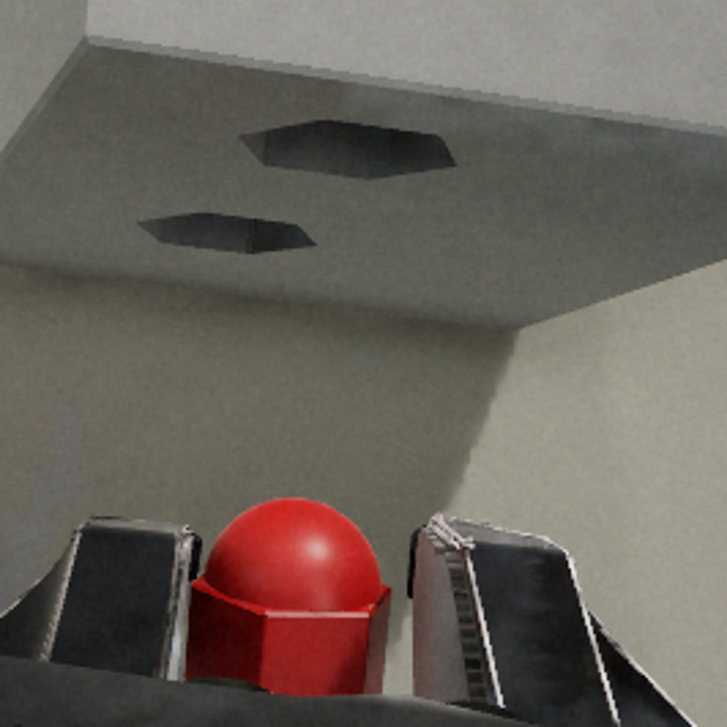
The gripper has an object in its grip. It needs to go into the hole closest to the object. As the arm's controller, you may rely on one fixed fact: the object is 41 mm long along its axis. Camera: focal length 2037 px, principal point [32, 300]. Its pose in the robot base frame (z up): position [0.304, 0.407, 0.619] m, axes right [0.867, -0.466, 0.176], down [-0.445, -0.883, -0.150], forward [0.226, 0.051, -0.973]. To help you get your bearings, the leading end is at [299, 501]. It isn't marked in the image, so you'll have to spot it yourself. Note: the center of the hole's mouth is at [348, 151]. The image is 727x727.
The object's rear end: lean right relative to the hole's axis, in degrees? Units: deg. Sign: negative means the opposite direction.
-1

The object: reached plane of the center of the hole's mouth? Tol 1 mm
no

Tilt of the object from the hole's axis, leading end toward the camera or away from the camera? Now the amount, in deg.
toward, 19°

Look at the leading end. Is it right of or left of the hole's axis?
left

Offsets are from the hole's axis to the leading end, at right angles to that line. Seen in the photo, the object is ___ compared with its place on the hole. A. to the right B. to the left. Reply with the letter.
B

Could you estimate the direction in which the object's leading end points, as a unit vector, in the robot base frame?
[0.46, 0.83, 0.31]
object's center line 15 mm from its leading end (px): [283, 688]
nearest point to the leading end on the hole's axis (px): [322, 512]

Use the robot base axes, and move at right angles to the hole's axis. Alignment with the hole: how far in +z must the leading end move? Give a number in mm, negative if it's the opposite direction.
-9
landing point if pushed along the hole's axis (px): [327, 118]
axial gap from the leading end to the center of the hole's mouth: 30 mm

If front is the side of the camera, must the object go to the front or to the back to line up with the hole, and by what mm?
To the back, 10 mm.
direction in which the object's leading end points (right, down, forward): [0.06, -0.99, -0.16]
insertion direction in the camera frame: [0.09, -0.98, 0.17]
